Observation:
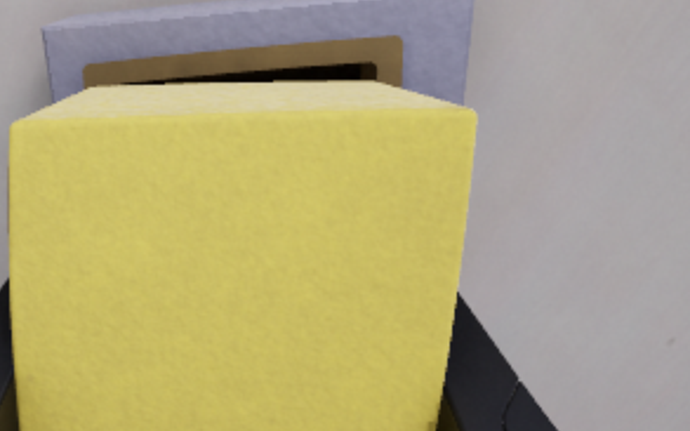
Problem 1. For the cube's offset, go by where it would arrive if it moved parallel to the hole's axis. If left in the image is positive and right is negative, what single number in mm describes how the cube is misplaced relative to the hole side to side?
+3.9 mm
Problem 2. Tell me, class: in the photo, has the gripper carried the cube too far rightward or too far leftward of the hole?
It has carried it too far leftward.
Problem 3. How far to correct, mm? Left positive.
-3.9 mm
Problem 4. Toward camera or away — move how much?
0.9 mm away from the camera.
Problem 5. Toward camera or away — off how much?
0.9 mm toward the camera.
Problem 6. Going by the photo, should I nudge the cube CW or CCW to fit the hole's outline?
Nudge it 3° CCW.
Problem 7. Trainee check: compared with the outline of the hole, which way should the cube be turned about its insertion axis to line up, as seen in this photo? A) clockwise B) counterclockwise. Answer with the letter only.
B
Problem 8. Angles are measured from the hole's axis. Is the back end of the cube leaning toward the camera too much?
Yes
